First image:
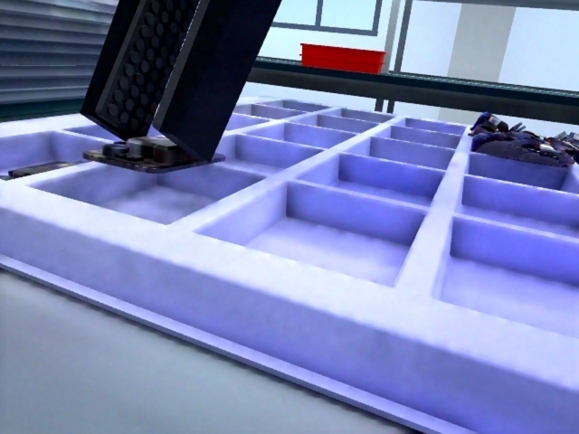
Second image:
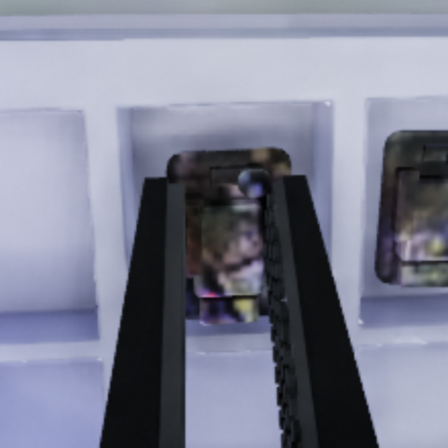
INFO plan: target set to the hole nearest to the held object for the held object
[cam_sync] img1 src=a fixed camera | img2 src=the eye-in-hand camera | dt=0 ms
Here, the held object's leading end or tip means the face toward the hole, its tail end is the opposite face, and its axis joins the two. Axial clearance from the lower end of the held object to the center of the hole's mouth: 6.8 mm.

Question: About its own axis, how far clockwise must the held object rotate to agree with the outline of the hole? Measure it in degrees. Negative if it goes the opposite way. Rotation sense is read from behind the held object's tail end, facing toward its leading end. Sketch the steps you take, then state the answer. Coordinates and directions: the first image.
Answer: Across its leading end, its midline runs from [125, 151] to [197, 166]
Matched to the hole, that would run from [126, 151] to [197, 166]
So it's rolled about 1° counterclockwise
Answer: 1
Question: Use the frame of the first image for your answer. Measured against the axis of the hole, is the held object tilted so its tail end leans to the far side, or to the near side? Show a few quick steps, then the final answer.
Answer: If it were straight, the held object would be seen about 76° from end-on
It's seen about 80° from end-on
Its tail end leans 80 - 76 = 4° to the far side, so its leading end points to the near side
Answer: Far side
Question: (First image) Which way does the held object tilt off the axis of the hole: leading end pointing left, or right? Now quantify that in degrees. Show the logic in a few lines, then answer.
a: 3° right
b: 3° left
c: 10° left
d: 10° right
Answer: Leading end at [160, 158]
10 mm back along its center line: [162, 125]
If it were straight, that would be at [160, 125]
The difference has a component of 1.7 px right
At about 3.5 px/mm, that's 1.7 / 3.5 = 0.5 mm
Its tail end leans asin(0.5 / 10) = 3° that way, so its leading end points left
Answer: b
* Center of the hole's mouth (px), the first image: [160, 180]
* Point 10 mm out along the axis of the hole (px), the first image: [160, 148]
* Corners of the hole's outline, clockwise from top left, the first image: [23, 184], [156, 152], [268, 176], [166, 224]
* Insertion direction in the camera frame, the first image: [-0.10, 0.93, 0.34]
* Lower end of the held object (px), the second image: [230, 235]
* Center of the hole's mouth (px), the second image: [228, 224]
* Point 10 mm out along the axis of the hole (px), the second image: [231, 240]
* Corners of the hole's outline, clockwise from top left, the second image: [115, 106], [334, 99], [329, 330], [130, 339]
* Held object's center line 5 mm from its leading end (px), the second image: [232, 245]
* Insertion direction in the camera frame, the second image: [-0.04, -0.26, 0.97]
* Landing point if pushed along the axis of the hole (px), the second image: [228, 225]
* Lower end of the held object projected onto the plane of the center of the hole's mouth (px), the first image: [160, 180]
